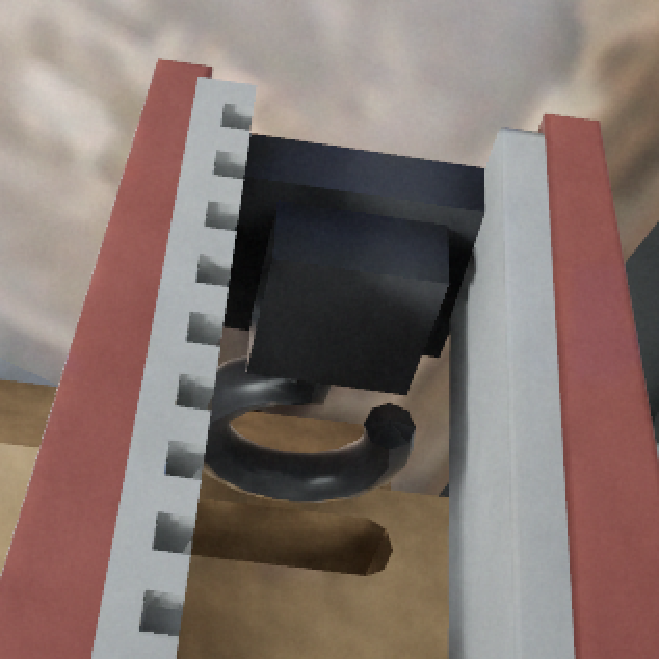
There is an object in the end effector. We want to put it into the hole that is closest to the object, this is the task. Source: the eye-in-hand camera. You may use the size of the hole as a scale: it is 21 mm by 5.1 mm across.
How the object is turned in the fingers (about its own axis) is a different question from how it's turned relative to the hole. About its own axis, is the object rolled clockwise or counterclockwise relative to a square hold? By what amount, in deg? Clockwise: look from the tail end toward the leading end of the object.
counterclockwise, 1°
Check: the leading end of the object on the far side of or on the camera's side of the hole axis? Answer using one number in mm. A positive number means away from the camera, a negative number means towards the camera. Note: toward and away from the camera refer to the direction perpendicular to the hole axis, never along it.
3.3
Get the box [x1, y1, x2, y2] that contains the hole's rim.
[160, 497, 392, 575]
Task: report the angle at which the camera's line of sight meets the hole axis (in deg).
19°
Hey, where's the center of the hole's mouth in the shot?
(277, 536)
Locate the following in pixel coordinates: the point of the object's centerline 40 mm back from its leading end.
(359, 212)
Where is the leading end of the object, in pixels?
(279, 488)
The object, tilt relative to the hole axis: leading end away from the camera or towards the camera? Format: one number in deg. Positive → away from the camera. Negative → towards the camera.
-8
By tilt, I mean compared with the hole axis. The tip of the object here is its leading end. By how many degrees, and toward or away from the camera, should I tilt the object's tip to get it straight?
8 degrees, away from the camera.
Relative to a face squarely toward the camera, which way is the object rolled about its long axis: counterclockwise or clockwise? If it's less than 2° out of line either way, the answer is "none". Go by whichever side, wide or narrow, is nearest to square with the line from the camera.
counterclockwise
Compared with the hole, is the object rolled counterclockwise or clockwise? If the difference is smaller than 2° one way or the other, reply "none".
none
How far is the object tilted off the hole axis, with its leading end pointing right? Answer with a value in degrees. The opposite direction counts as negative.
-1
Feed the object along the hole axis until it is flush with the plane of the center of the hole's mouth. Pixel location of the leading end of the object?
(276, 497)
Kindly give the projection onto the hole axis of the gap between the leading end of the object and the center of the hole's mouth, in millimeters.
2.3 mm
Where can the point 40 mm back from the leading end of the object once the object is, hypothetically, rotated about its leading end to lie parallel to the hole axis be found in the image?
(334, 275)
